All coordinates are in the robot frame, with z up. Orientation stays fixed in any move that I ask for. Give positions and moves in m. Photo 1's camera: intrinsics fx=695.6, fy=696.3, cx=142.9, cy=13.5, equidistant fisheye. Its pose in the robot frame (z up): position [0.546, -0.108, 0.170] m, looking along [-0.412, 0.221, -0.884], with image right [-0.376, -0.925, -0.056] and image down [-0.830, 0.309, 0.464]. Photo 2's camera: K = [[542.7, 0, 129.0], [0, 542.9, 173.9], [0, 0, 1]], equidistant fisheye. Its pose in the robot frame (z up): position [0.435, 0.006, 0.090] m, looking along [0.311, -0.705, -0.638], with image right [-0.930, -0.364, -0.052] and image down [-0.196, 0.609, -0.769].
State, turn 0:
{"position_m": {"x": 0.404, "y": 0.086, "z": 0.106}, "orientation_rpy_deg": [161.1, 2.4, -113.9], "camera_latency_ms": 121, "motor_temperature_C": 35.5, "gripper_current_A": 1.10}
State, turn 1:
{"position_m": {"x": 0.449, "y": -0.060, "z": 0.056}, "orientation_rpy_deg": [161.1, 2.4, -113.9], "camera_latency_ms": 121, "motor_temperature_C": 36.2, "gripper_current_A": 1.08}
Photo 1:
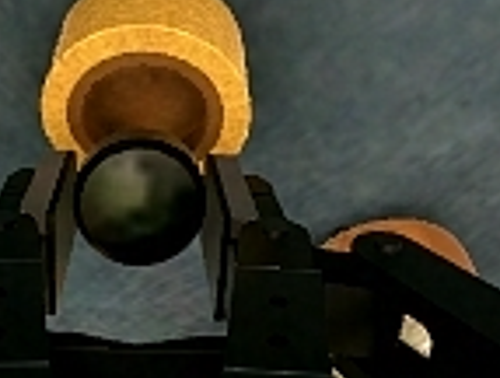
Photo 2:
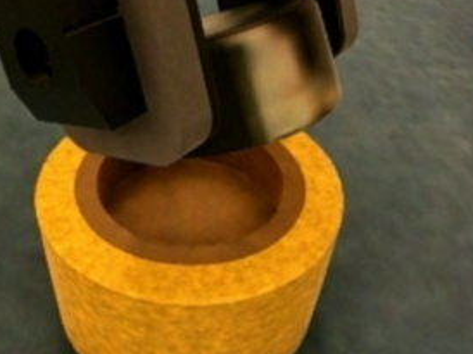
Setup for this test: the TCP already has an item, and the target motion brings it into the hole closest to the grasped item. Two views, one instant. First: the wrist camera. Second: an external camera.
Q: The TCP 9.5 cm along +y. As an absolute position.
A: {"x": 0.449, "y": 0.035, "z": 0.056}
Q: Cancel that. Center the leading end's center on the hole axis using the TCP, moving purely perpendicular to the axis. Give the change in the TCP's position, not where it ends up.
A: {"x": 0.008, "y": -0.004, "z": 0.000}
